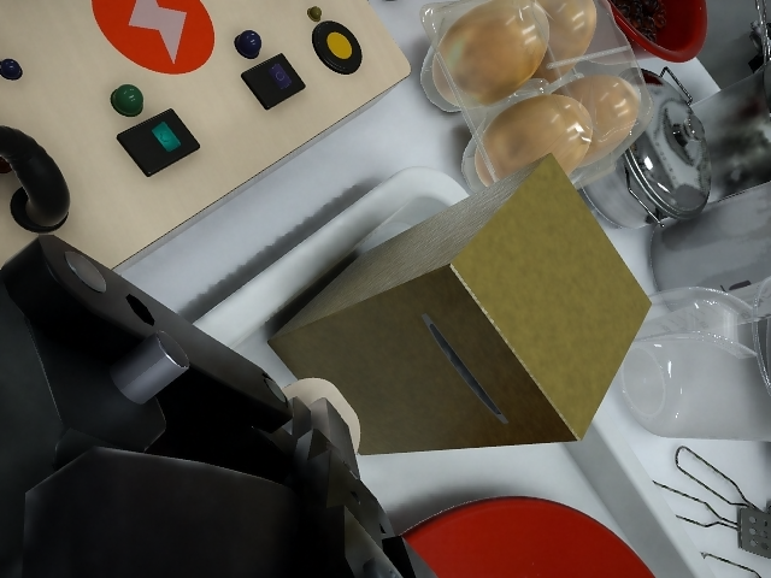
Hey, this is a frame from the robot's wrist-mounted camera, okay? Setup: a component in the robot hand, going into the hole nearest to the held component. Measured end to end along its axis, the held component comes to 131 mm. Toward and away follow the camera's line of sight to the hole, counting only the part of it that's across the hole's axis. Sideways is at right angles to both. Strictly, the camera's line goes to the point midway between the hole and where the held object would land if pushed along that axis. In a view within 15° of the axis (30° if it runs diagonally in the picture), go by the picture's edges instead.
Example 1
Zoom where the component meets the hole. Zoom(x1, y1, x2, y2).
zoom(210, 228, 560, 578)
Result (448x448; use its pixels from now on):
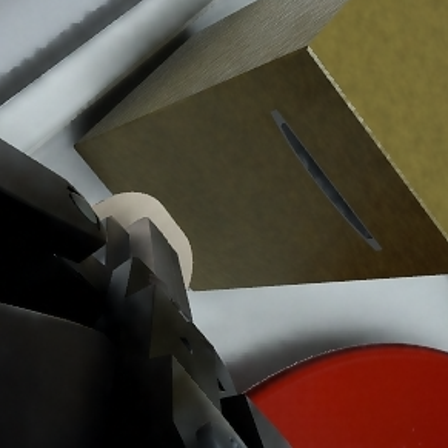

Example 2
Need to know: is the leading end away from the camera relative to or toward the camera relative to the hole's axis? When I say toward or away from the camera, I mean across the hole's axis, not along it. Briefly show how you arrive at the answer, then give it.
Leading end at (172, 219), hole at (324, 182)
Gap along the axis ≈ 19.3 mm
Pushed straight in, it lands at (221, 164)
Its miss has a component of 50.9 px away from the camera
Scale that way ≈ 2.47 px/mm
Offset = 50.9 / 2.47 = 20.6 mm
=> away

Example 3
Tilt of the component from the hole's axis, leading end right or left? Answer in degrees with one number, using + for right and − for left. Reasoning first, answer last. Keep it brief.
Leading end at (172, 219)
10 mm back along its center line: (141, 250)
If it were straight, that would be at (144, 251)
The difference has a component of 3.2 px left
At about 4.66 px/mm, that's 3.2 / 4.66 = 0.7 mm
Its rear end leans asin(0.7 / 10) = 4° that way, so its leading end points right
=> +4

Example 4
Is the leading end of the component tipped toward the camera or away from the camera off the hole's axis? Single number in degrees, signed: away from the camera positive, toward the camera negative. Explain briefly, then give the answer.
If it were straight, the component would be seen about 64° from end-on
It's seen about 68° from end-on
Its rear end leans 68 - 64 = 4° away from the camera, so its leading end points toward the camera
=> -4
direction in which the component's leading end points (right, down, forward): [0.63, -0.57, 0.53]
